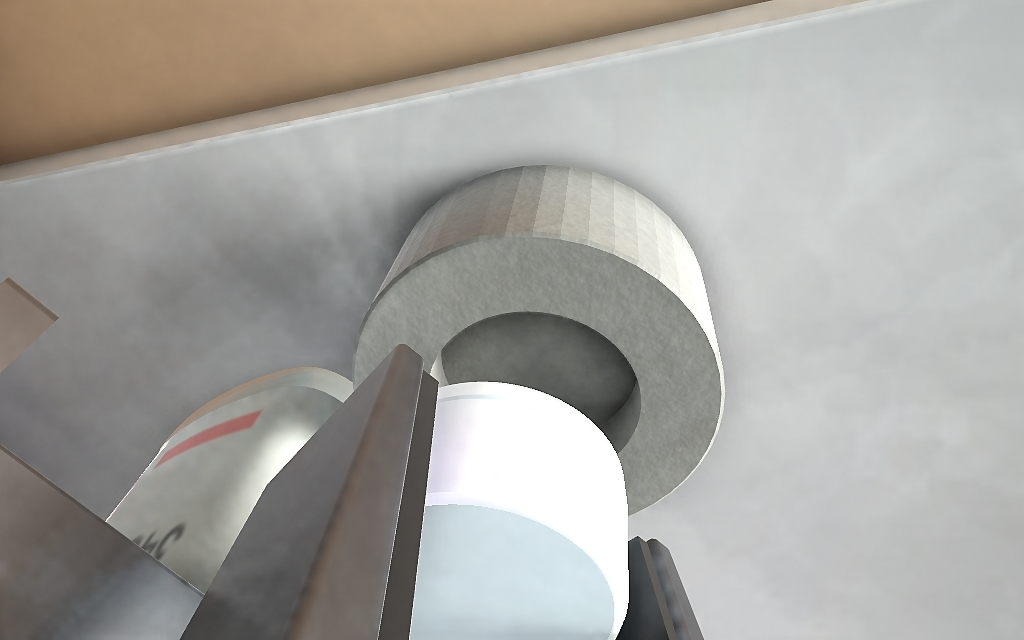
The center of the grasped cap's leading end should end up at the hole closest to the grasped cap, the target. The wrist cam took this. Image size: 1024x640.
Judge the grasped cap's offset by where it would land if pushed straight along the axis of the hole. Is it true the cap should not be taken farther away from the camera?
No
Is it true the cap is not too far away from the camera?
Yes
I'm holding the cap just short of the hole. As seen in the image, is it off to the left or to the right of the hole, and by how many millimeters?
To the left, 4 mm
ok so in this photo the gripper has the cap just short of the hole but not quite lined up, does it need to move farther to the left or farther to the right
farther to the right
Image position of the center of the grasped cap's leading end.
(495, 484)
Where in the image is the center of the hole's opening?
(533, 402)
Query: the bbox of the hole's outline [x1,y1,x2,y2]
[428, 312, 640, 480]
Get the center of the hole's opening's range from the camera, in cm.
13.5 cm
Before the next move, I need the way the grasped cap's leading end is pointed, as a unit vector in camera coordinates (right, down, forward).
[0.11, -0.52, 0.85]
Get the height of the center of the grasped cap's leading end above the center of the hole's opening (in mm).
28
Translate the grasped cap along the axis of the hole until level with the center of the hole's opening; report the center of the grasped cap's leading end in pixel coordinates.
(516, 370)
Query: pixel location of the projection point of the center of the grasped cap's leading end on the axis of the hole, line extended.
(516, 520)
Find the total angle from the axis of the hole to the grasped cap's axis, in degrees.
0
